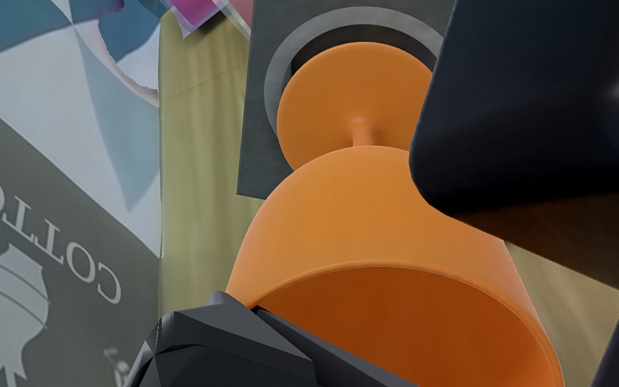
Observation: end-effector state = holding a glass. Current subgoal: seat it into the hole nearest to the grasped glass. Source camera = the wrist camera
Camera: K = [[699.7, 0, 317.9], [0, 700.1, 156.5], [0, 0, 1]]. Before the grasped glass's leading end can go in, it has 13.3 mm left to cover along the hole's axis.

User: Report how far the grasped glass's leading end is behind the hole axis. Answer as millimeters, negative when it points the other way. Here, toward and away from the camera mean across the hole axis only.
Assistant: 3.1
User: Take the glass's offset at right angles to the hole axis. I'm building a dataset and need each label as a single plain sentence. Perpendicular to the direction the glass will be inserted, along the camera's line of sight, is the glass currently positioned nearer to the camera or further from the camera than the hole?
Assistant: It is positioned further from the camera.
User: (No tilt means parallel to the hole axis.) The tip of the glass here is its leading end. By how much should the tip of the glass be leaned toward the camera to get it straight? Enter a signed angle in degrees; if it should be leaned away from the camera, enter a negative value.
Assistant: 10°
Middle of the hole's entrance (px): (365, 103)
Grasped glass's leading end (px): (362, 124)
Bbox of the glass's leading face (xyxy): [277, 41, 448, 199]
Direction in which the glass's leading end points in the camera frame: [0.04, -0.43, 0.90]
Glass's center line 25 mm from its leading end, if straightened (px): (358, 157)
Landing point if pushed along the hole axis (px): (364, 109)
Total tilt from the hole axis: 11°
